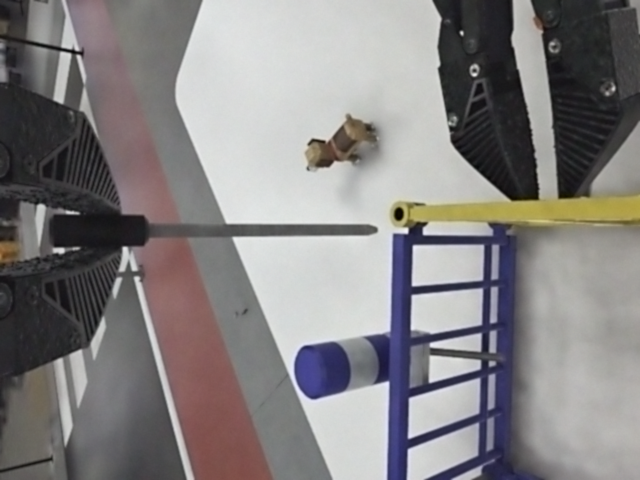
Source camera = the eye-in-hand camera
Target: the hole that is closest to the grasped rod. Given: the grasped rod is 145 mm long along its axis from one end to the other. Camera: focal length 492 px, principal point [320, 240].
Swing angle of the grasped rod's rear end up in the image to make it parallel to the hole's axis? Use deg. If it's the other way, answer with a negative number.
1

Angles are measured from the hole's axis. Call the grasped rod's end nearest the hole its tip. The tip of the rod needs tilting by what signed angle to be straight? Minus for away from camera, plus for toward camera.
-11°

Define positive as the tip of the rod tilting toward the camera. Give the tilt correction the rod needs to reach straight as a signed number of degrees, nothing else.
-11

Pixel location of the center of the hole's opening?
[398, 214]

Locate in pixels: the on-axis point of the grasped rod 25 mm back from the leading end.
[332, 230]

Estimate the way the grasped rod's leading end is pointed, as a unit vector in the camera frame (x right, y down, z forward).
[0.90, -0.01, 0.44]

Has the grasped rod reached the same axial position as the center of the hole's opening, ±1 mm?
No

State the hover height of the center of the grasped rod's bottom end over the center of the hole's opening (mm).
16

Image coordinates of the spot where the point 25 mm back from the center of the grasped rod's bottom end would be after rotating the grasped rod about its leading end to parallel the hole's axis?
[338, 229]

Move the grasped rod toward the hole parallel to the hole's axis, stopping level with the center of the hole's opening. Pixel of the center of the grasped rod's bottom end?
[398, 230]
